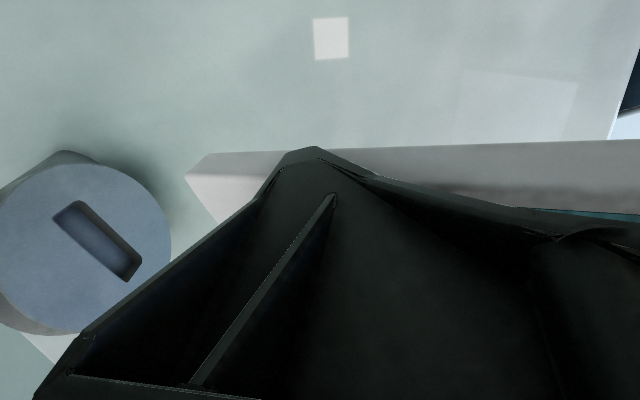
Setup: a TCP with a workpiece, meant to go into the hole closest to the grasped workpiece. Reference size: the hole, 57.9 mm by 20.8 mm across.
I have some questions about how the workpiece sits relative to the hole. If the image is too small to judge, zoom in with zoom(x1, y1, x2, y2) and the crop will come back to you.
zoom(0, 0, 380, 380)
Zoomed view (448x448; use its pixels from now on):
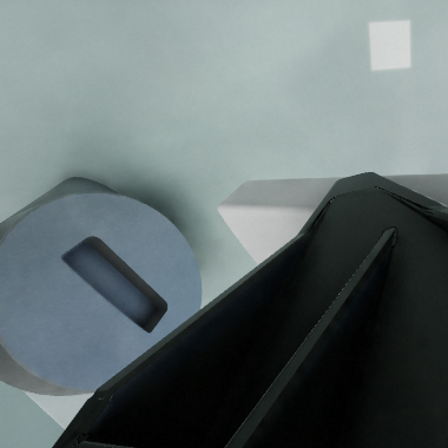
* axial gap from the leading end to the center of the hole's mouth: 97 mm
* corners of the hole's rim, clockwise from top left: (57, 258), (92, 231), (171, 306), (148, 335)
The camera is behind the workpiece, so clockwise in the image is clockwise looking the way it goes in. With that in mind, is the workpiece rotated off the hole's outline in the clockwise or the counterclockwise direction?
It's rotated off in the counterclockwise direction.
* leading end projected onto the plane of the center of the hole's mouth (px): (113, 286)
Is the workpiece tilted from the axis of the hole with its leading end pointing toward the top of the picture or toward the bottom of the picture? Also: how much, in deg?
15° up
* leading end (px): (265, 243)
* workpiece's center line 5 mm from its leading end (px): (273, 244)
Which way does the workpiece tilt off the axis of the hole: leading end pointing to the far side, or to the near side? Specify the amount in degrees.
15° to the far side
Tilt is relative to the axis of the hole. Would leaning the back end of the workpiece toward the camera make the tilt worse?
Yes
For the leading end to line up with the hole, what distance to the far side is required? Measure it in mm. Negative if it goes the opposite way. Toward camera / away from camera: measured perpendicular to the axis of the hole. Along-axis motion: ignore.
4
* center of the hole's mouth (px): (121, 285)
